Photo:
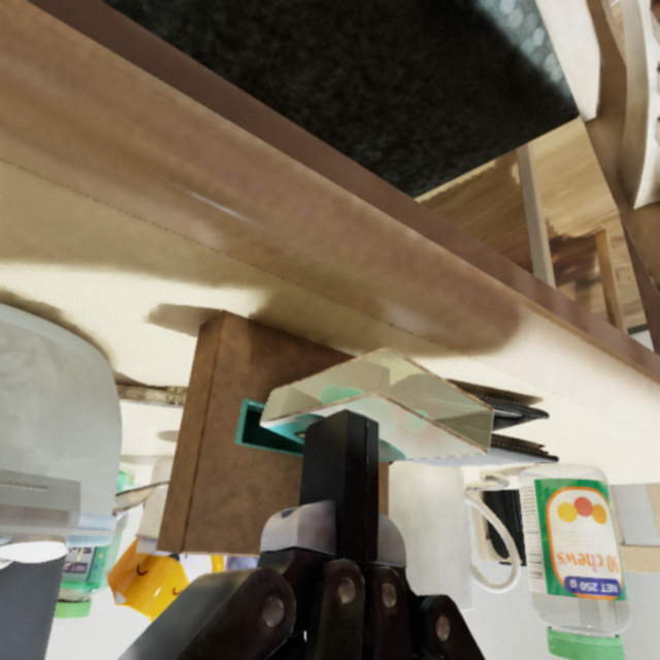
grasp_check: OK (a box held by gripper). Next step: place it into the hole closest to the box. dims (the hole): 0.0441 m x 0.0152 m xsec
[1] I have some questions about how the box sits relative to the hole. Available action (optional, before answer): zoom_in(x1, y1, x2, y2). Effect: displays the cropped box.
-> zoom_in(160, 260, 560, 660)
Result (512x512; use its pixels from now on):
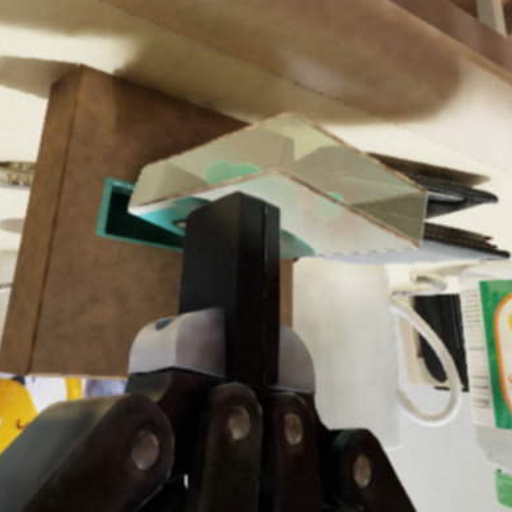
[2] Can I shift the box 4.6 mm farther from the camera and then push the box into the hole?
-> No. That move goes the wrong way. Swing the box's back end 6 deg farther from the camera, pivoting on its leading end. Turn it 12 deg counterclockwise, as seen from its back end. Shift the box 4.6 mm closer to the camera. Then push it straight in.
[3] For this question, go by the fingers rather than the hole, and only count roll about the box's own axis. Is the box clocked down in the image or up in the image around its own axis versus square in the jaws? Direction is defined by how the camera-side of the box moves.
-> up
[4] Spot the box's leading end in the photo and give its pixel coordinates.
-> (193,215)
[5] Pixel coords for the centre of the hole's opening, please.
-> (171,220)
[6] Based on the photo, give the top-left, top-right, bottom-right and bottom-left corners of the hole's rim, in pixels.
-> (111,180), (228,209), (226,257), (103,233)
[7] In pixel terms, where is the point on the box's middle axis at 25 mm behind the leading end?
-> (240,204)
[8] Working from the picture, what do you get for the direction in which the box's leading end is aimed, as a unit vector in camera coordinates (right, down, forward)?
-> [-0.54, 0.28, 0.79]
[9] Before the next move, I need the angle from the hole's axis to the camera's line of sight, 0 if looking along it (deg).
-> 35
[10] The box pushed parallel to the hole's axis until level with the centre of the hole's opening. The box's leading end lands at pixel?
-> (183,217)
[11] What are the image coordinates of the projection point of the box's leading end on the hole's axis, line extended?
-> (181,218)
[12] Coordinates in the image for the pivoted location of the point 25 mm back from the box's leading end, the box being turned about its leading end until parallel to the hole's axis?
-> (247,202)
